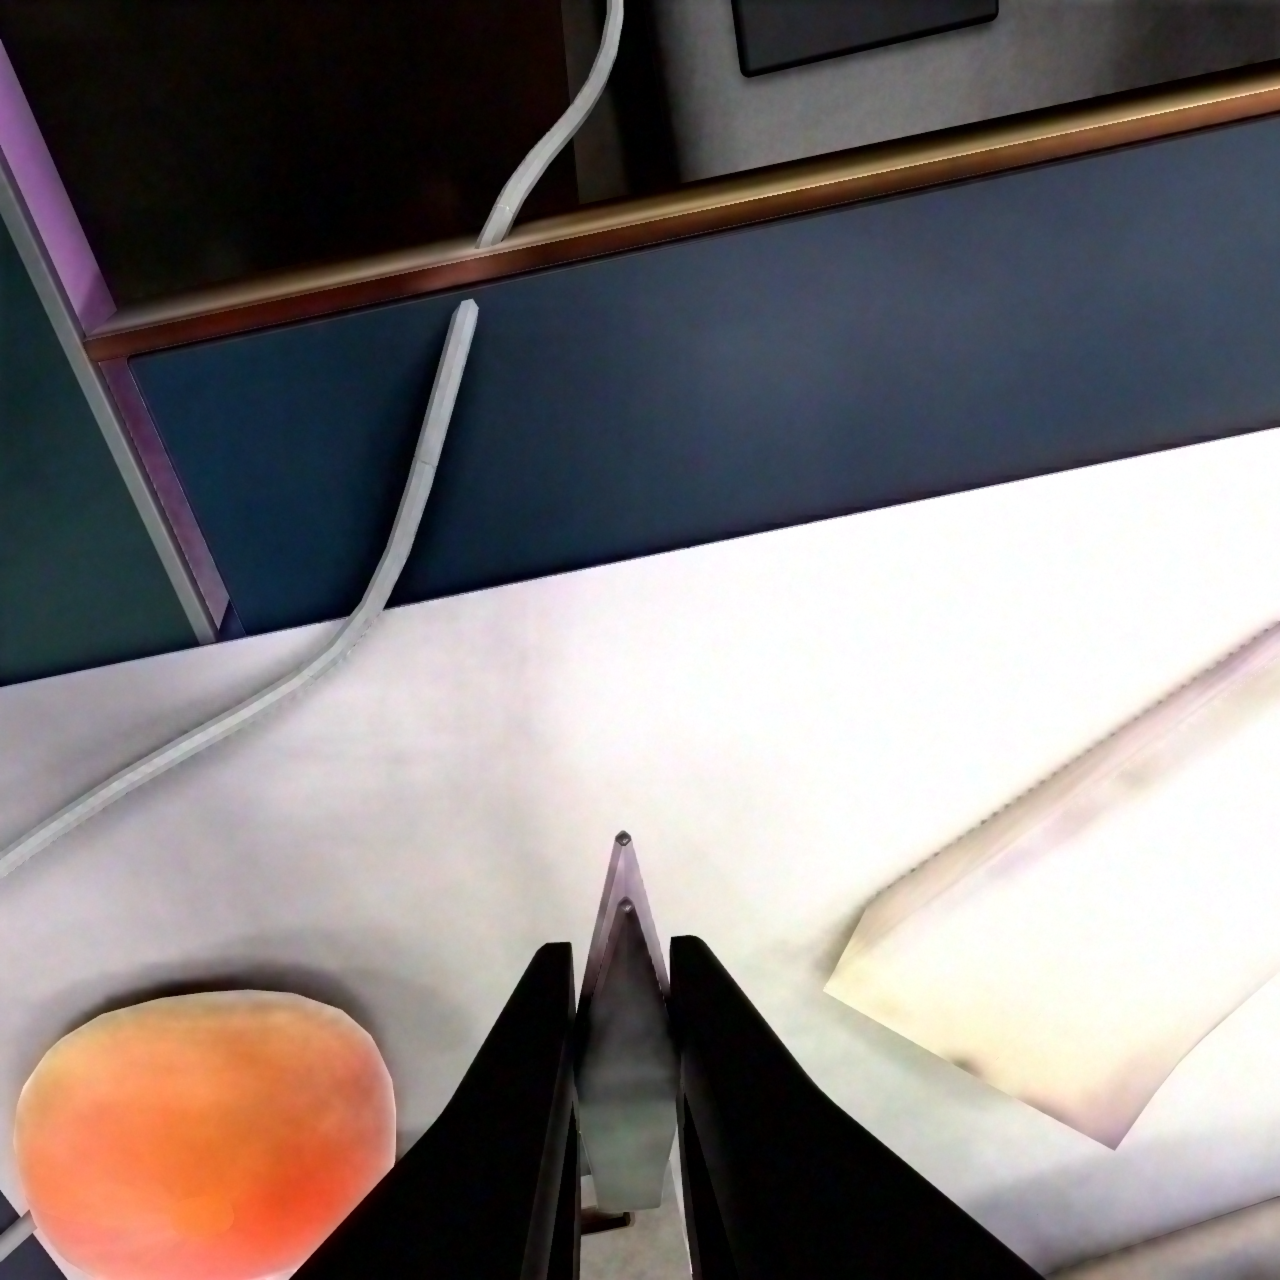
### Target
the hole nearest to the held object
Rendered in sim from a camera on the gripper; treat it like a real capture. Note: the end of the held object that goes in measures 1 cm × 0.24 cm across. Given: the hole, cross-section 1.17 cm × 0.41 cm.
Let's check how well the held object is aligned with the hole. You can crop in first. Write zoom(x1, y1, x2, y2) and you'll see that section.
zoom(520, 1070, 730, 1280)
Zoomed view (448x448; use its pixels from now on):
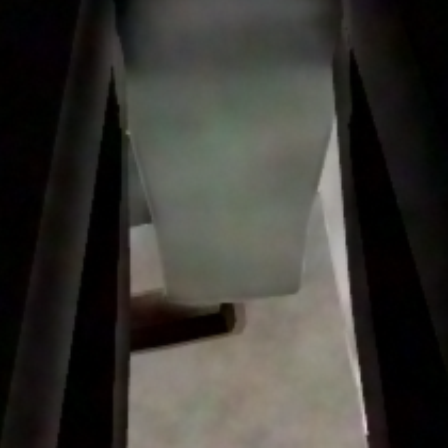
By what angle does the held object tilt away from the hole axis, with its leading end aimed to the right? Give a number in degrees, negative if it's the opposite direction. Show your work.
Leading end at (233,286)
50 mm back along its center line: (231,143)
If it were straight, that would be at (257,141)
The difference has a component of 25.9 px to the left
At about 17.67 px/mm, that's 25.9 / 17.67 = 1.5 mm
Its tail end leans asin(1.5 / 50) = 2° that way, so its leading end points to the right
So: 2
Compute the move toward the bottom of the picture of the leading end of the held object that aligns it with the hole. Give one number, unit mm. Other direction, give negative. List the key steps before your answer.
Leading end at (233,286), hole at (164,318)
Gap along the axis ≈ 27.7 mm
Pushed straight in, it lands at (224,340)
Its miss has a component of 22.5 px toward the bottom of the picture
Scale that way ≈ 13.42 px/mm
Offset = 22.5 / 13.42 = 1.7 mm
So: -1.7
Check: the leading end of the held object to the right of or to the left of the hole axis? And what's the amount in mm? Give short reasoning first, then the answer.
Leading end at (233,286), hole at (164,318)
Gap along the axis ≈ 27.7 mm
Pushed straight in, it lands at (224,340)
Its miss has a component of 59.6 px to the right
Scale that way ≈ 11.93 px/mm
Offset = 59.6 / 11.93 = 5.0 mm
So: Right, 5.0 mm
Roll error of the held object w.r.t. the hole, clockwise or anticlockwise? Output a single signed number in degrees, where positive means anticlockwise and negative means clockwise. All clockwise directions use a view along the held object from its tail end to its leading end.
-7
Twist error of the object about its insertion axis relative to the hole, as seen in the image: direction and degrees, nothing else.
clockwise 7°
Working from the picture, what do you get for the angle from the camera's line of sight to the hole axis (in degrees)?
8°
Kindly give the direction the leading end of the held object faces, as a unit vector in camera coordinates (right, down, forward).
[-0.01, 0.58, 0.81]
